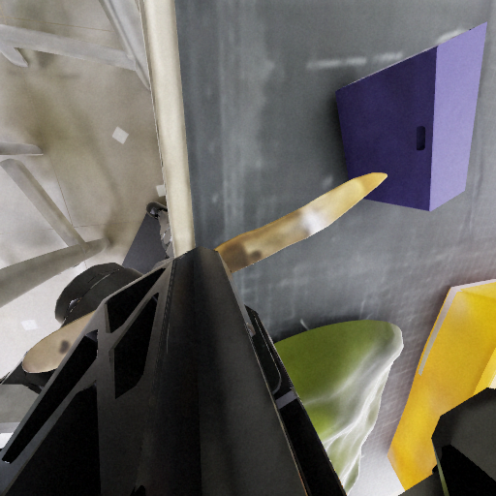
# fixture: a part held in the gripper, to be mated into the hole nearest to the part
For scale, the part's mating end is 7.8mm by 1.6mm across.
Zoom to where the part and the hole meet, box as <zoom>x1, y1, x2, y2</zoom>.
<zoom>296, 100, 496, 300</zoom>
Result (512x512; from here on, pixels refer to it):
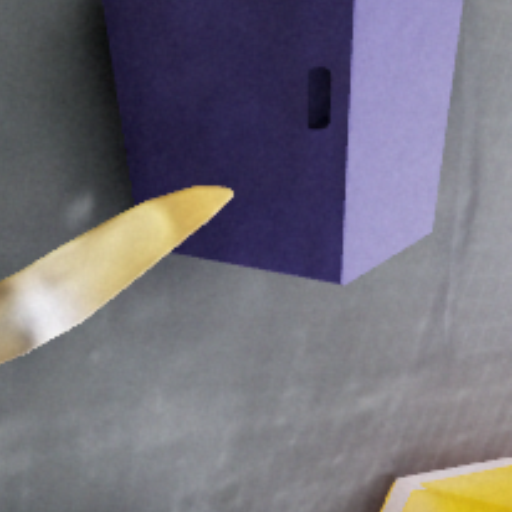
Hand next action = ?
Tilt the part's back end 10° towards the camera, pivoting on its leading end. Turn it 21° clockwise, as seen from its back end. Move the part 6 mm up in the image and 6 mm away from the camera. Then push it straight in.
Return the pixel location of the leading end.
(234, 189)
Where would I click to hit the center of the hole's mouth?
(319, 99)
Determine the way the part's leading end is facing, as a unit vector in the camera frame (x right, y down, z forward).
[0.88, -0.46, -0.06]
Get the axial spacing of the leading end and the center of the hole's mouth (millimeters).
28 mm
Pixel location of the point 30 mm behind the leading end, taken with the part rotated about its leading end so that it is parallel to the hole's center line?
(66, 283)
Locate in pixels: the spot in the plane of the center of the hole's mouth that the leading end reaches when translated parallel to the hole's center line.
(376, 109)
